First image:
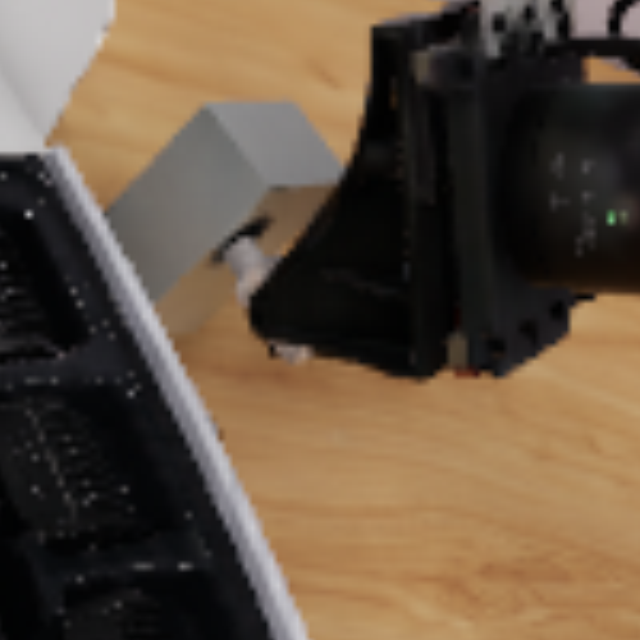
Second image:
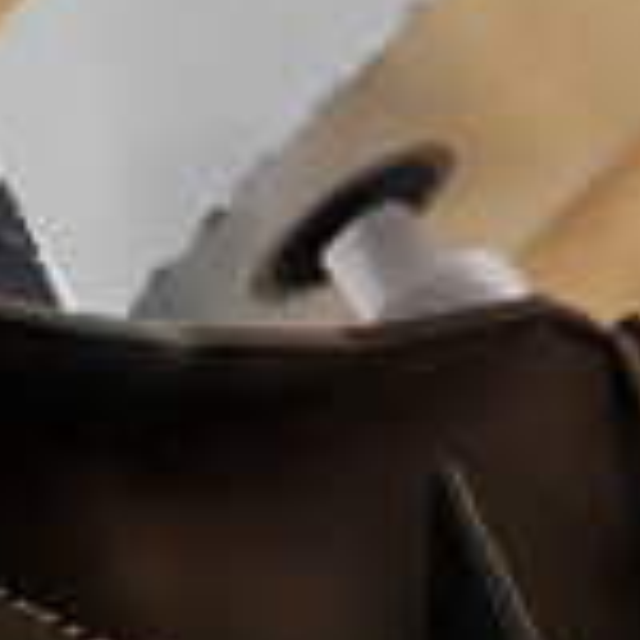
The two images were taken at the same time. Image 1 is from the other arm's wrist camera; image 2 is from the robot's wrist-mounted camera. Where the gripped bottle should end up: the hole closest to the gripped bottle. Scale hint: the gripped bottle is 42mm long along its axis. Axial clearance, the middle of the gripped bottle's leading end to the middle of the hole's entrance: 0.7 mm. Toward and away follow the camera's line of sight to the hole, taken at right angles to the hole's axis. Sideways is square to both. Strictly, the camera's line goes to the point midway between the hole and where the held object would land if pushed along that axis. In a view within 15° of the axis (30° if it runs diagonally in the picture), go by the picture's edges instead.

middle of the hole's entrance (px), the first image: (240,240)
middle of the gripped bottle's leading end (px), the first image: (235,247)
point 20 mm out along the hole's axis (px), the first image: (275,289)
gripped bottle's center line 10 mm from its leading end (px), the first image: (254,271)
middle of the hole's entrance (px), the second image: (354,227)
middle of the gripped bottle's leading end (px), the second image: (364,235)
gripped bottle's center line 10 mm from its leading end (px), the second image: (416,301)
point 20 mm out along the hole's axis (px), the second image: (460,366)
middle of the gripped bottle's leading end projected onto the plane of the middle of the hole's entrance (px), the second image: (361,231)
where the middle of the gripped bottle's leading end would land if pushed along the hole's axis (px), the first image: (234,245)
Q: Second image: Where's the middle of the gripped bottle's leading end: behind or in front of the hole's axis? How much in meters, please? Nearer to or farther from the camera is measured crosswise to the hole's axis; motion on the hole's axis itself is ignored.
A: behind, 0.0027 m
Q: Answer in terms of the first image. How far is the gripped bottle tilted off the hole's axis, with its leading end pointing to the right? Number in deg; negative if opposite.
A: -3
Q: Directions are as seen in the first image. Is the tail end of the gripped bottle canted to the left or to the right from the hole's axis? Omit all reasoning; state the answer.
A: right
